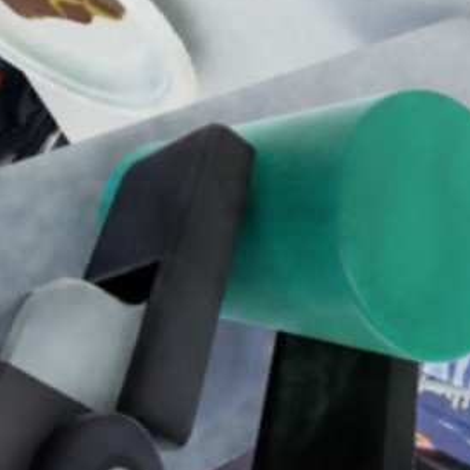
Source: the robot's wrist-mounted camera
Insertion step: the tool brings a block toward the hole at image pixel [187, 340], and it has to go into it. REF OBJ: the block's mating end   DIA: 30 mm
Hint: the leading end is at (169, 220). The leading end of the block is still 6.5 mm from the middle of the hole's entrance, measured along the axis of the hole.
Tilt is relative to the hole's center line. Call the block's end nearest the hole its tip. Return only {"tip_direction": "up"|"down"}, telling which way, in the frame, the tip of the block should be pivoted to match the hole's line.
{"tip_direction": "down"}

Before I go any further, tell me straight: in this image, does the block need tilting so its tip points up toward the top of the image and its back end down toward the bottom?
No

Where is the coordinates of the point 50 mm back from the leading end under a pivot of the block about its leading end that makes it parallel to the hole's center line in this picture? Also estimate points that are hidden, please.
(292, 196)

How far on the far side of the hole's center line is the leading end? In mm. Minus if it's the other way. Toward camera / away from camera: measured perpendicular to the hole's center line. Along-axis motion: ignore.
-7.5

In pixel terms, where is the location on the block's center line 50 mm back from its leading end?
(370, 222)

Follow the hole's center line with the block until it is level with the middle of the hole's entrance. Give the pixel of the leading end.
(160, 222)

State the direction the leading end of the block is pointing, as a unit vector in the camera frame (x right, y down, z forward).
[-0.48, 0.16, 0.86]

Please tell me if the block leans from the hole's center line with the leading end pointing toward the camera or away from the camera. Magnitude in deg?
Toward, 13 degrees

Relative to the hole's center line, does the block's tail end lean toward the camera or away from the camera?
Away

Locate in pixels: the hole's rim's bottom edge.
(180, 432)
